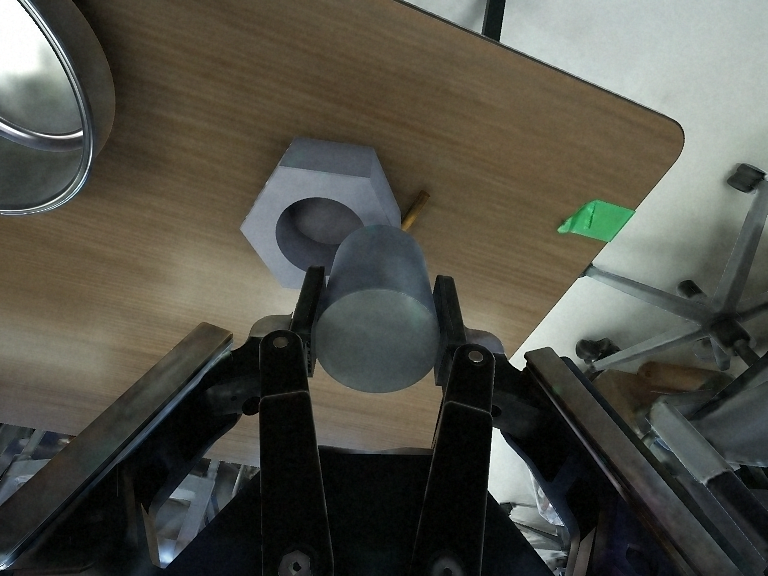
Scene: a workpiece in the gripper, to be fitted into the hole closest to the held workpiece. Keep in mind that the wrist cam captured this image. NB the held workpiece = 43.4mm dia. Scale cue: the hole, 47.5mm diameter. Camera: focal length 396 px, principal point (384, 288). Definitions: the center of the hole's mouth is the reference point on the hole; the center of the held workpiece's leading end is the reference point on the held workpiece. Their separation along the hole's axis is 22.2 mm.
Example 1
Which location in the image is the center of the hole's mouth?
(321, 239)

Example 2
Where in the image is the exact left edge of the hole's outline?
(275, 232)

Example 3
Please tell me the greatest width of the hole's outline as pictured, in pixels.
93

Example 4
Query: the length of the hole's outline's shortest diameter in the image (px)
77

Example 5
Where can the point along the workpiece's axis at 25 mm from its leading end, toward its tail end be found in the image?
(378, 292)

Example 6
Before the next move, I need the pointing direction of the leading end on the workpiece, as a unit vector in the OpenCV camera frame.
[0.00, -0.47, 0.88]

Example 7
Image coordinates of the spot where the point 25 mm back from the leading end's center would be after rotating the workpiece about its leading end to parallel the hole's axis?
(378, 302)

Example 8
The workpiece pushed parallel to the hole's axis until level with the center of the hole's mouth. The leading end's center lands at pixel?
(380, 242)

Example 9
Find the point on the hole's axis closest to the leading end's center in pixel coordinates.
(315, 264)

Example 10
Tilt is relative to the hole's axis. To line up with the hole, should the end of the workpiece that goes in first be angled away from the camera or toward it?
toward

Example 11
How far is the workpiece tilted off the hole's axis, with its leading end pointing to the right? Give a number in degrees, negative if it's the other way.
1

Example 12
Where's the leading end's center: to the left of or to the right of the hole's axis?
Right

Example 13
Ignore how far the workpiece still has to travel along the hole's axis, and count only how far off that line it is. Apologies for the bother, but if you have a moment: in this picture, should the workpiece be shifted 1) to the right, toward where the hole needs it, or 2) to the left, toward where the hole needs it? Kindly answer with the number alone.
2

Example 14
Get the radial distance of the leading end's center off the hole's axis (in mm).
30.6
